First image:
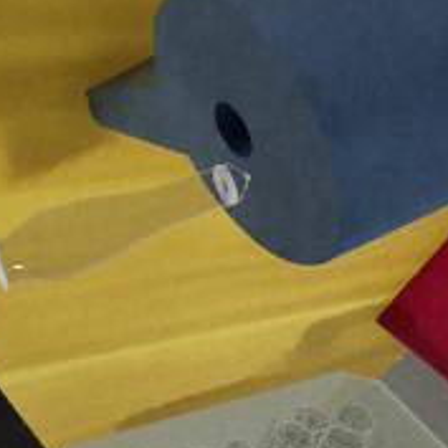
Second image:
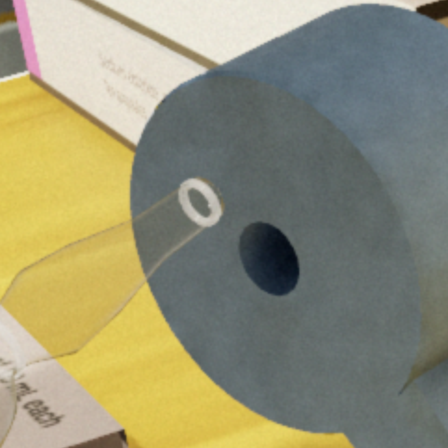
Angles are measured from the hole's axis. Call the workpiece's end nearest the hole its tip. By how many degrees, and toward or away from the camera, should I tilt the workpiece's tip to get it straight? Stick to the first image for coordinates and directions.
3 degrees, away from the camera.
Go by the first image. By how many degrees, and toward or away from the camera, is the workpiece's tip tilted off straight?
3 degrees, toward the camera.
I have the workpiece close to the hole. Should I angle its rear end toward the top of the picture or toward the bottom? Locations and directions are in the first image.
Bottom
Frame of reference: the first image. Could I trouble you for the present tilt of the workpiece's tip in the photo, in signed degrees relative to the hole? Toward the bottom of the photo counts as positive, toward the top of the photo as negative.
+7°
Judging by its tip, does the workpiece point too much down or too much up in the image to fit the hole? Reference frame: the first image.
down
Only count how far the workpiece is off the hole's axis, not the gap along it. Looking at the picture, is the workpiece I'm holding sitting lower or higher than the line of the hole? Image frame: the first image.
lower
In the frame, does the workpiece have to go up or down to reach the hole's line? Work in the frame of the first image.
It has to go up in the frame.
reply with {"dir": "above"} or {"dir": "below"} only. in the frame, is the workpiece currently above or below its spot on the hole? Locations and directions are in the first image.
{"dir": "below"}
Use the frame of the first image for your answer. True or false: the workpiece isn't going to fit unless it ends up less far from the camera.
False
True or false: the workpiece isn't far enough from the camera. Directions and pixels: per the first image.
True
